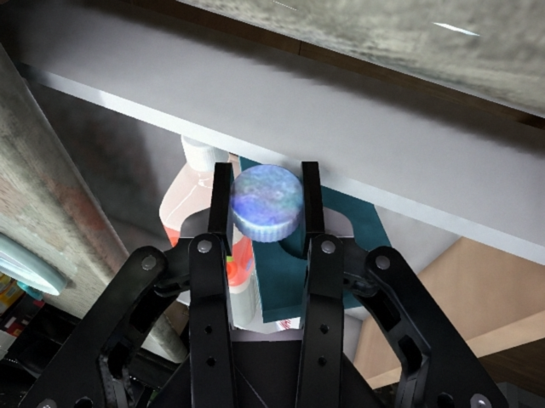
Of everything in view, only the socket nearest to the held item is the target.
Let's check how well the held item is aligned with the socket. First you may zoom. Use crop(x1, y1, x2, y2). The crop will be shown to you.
crop(140, 120, 390, 370)
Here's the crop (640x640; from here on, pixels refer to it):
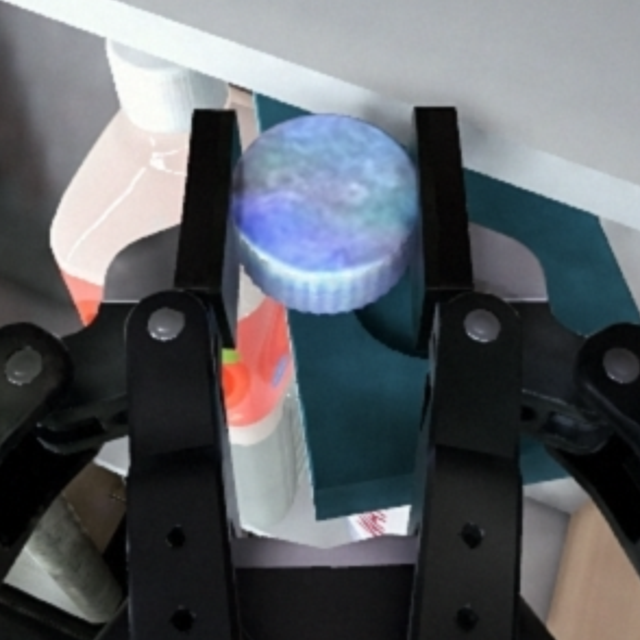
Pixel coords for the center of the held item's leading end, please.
(325, 231)
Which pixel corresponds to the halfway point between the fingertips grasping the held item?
(325, 138)
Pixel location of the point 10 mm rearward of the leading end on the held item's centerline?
(325, 202)
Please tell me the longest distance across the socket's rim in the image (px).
168
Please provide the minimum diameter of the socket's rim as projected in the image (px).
141
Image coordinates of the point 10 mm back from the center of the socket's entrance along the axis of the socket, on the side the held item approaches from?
(434, 256)
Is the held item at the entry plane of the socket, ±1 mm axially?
no
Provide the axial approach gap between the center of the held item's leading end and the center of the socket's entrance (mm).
23.9
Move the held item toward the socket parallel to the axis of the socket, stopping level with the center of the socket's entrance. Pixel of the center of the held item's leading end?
(328, 300)
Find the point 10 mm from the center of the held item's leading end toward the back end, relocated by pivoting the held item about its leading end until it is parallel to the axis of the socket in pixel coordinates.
(323, 196)
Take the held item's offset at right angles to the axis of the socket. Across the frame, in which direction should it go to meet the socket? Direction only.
right
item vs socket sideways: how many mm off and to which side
20.8 mm, left
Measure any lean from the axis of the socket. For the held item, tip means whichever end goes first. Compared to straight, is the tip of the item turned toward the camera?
No
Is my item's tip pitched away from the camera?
Yes.
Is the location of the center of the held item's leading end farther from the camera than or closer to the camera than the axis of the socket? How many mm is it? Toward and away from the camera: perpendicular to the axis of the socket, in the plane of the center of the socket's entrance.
5.3 mm closer
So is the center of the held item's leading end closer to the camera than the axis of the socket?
yes
